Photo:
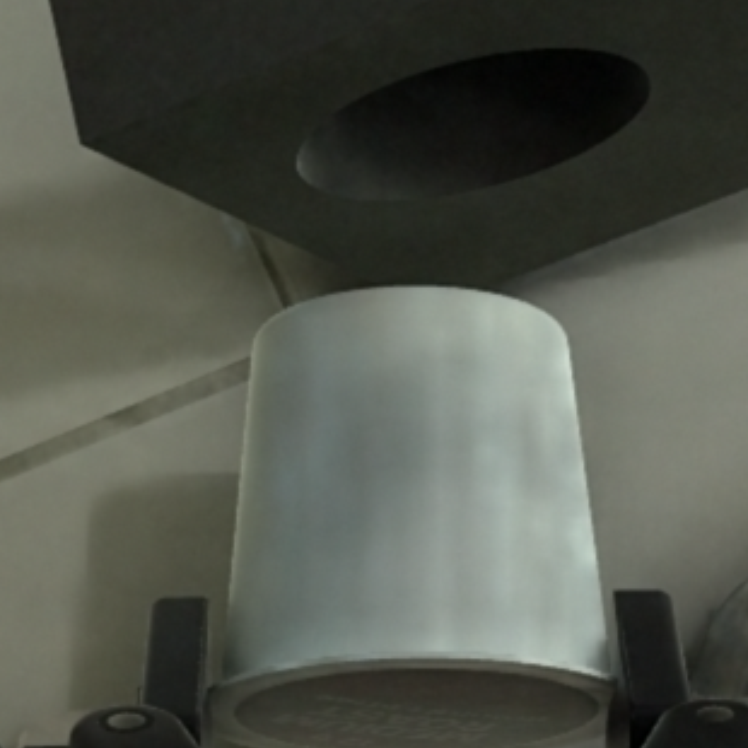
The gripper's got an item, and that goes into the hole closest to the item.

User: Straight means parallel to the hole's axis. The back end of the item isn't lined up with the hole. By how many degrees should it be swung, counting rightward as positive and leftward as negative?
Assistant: +12°
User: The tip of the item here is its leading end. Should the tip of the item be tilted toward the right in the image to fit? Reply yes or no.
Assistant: no
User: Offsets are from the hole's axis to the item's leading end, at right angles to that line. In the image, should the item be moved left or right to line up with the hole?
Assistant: Right
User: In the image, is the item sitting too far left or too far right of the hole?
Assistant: Left
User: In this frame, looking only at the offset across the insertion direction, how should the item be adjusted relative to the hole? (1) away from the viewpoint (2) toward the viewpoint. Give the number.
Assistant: 2
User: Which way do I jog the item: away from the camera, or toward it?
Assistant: toward
